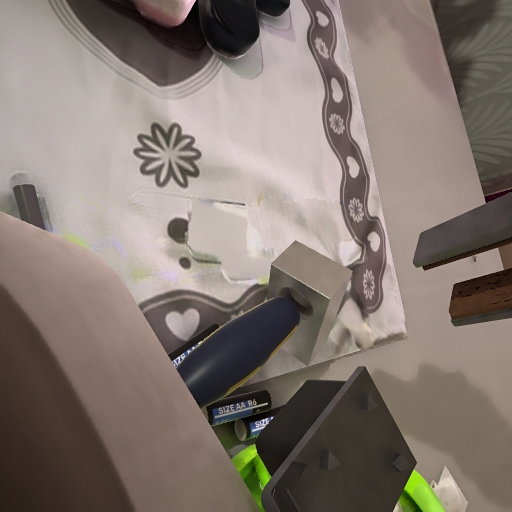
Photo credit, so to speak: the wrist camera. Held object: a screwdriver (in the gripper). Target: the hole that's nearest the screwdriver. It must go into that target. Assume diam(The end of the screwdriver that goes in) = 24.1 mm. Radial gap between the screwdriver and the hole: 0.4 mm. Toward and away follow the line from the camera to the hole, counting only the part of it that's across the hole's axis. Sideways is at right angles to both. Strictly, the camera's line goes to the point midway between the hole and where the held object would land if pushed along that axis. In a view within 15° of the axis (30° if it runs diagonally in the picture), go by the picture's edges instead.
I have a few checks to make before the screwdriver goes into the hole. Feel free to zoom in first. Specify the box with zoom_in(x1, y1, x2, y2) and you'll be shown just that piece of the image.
zoom_in(170, 260, 370, 460)
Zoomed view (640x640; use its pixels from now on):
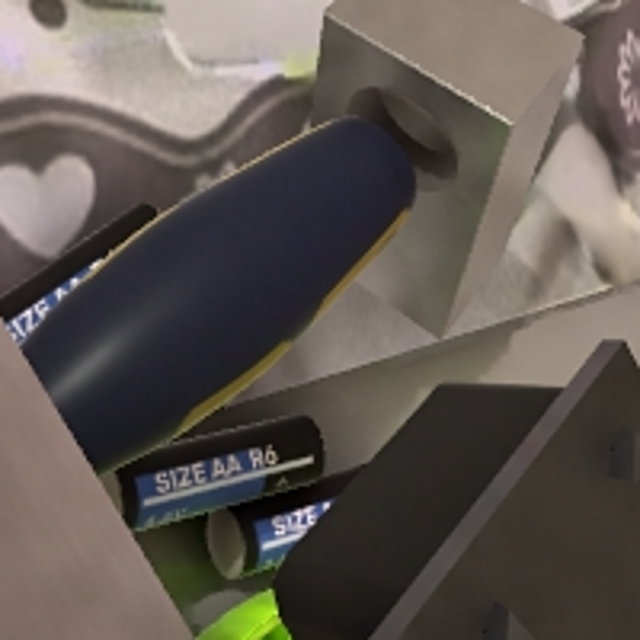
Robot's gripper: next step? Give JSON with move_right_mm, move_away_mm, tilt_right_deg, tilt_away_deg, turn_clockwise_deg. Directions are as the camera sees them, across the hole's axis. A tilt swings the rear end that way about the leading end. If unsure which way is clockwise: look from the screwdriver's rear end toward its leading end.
{"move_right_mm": 0.5, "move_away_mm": 4.6, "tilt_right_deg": 9, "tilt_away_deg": 2, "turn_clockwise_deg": 0}
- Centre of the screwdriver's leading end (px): (379, 160)
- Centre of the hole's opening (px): (400, 140)
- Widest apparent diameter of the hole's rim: 133 px
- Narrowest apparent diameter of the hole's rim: 74 px
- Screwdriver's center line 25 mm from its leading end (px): (282, 236)
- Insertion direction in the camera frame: [0.61, -0.55, 0.58]
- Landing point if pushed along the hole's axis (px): (408, 128)
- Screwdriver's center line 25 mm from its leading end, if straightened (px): (296, 254)
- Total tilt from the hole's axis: 9°
